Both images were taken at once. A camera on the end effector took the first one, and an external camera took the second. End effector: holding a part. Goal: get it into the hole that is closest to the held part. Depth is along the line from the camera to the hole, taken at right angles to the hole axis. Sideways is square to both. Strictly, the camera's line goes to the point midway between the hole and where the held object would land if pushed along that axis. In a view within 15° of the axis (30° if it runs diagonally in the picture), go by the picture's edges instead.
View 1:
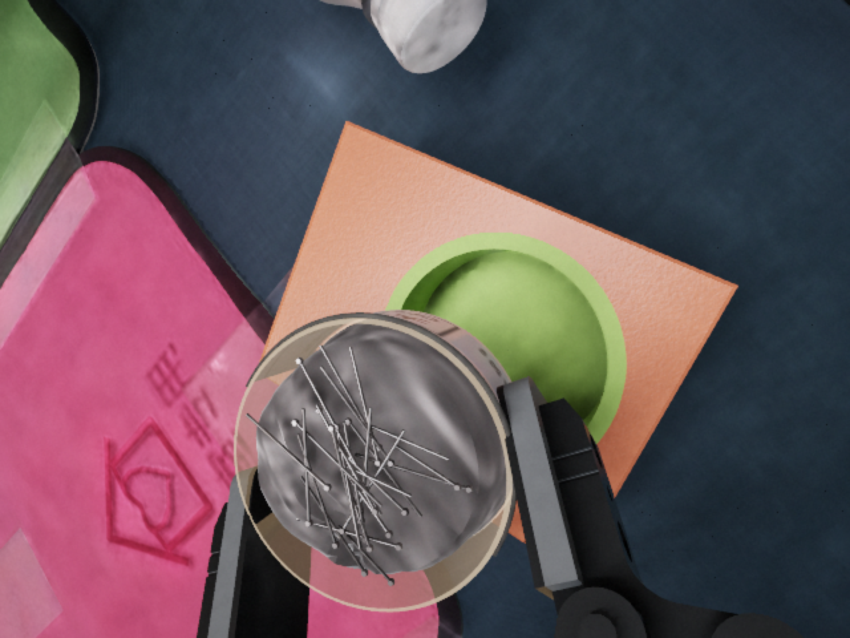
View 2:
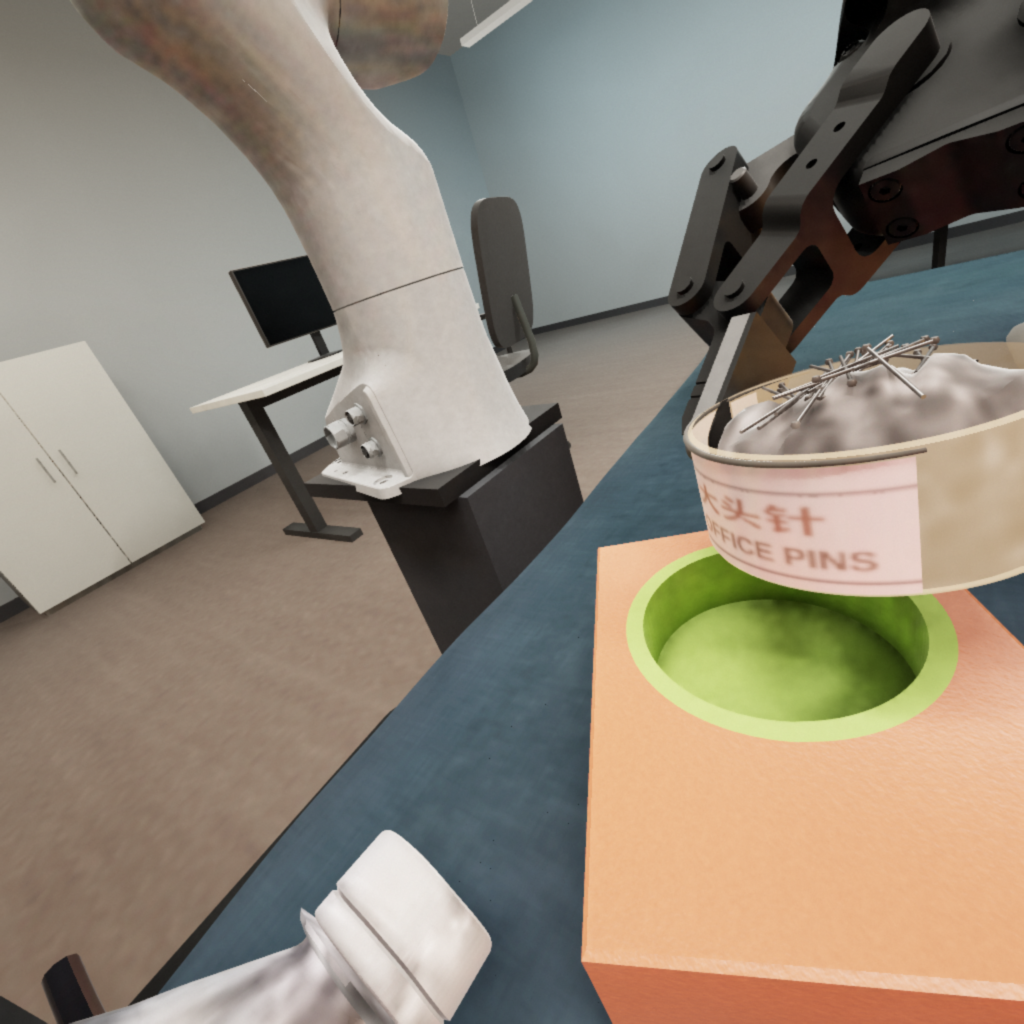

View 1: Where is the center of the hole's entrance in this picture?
(491, 360)
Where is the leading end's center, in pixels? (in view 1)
(402, 431)
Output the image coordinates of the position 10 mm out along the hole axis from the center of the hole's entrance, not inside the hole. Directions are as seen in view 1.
(481, 365)
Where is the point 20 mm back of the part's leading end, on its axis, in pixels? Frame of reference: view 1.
(371, 459)
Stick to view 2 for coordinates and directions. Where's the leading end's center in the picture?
(861, 513)
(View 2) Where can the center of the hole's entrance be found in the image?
(768, 616)
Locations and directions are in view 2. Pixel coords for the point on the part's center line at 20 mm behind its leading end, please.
(852, 419)
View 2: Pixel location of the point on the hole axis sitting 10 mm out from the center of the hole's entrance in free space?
(765, 585)
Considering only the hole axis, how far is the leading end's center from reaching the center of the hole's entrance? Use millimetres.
30 mm
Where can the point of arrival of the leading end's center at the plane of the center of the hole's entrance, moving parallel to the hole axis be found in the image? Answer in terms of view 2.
(860, 626)
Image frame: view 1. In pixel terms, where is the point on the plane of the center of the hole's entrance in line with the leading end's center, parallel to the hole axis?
(445, 402)
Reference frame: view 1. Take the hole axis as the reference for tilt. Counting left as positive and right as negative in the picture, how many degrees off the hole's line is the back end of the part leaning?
-6°
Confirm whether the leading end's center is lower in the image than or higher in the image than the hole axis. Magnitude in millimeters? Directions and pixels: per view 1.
13 mm lower
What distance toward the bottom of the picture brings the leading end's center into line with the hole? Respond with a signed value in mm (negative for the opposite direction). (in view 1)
-13
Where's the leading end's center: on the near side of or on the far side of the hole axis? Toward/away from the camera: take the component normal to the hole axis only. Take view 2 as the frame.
Near side
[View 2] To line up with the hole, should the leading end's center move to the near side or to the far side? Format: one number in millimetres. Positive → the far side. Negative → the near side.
+1
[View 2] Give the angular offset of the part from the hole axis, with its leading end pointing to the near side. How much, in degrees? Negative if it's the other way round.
+4
